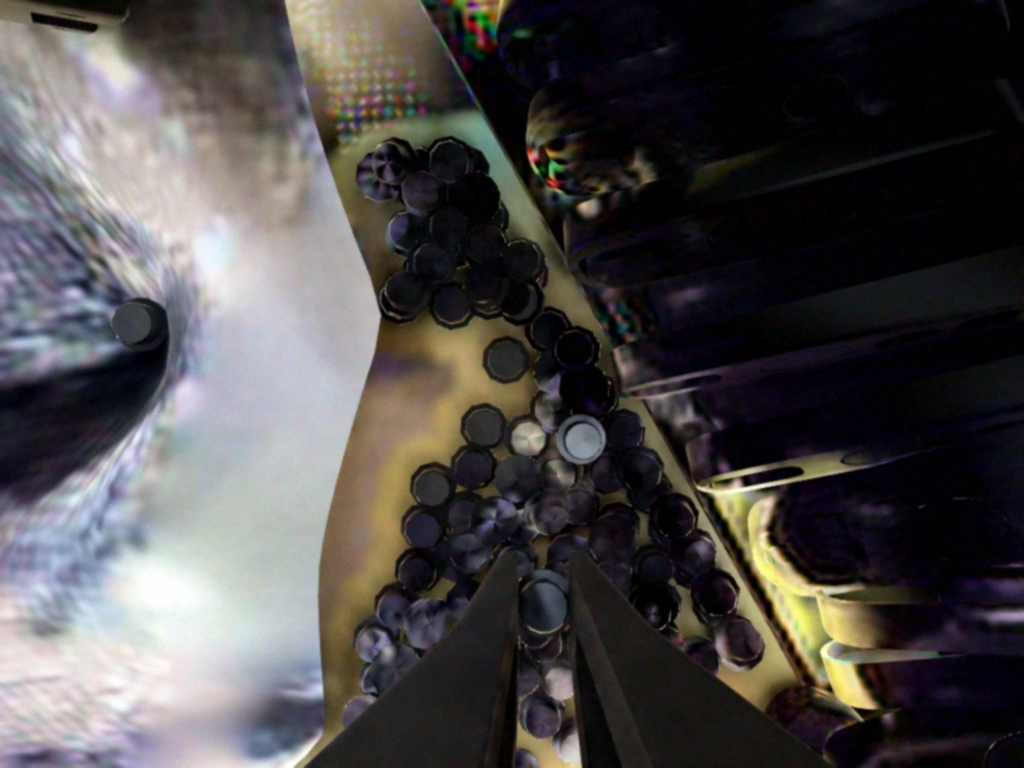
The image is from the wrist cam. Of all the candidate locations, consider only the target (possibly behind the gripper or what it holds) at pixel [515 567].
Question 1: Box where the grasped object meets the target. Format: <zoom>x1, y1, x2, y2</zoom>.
<zoom>400, 450, 610, 660</zoom>
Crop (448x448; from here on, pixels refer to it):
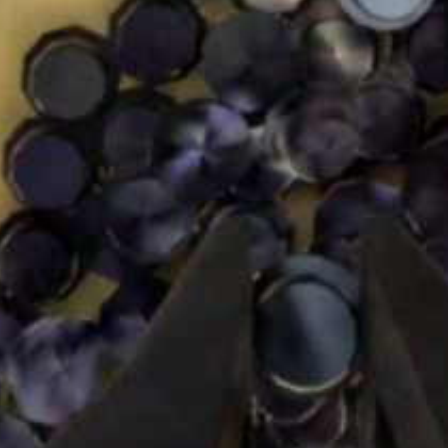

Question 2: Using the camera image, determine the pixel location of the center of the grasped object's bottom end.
[304, 324]

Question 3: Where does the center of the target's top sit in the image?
[246, 250]

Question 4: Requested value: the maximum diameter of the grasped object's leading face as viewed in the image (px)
145

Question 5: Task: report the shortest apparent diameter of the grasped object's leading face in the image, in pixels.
135

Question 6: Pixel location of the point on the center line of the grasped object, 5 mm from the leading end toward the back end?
[306, 335]

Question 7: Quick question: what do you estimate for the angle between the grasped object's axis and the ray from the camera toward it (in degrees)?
10

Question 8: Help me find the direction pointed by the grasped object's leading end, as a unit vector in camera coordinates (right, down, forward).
[0.01, 0.19, 0.98]

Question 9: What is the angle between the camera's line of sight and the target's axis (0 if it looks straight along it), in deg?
20

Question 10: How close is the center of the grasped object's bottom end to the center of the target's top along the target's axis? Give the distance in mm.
35.2 mm

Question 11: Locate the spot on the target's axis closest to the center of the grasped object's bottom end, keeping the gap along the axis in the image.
[262, 381]

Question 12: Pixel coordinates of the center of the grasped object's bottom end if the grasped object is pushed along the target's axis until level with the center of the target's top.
[279, 207]

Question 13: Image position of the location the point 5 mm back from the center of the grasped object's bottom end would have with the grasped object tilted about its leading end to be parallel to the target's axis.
[309, 347]

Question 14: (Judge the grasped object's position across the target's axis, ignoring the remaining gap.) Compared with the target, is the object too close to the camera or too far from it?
Too close

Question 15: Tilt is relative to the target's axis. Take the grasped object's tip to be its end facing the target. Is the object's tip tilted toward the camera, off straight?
No.

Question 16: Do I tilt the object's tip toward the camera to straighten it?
Yes.

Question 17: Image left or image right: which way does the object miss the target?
Image right

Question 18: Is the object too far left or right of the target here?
right
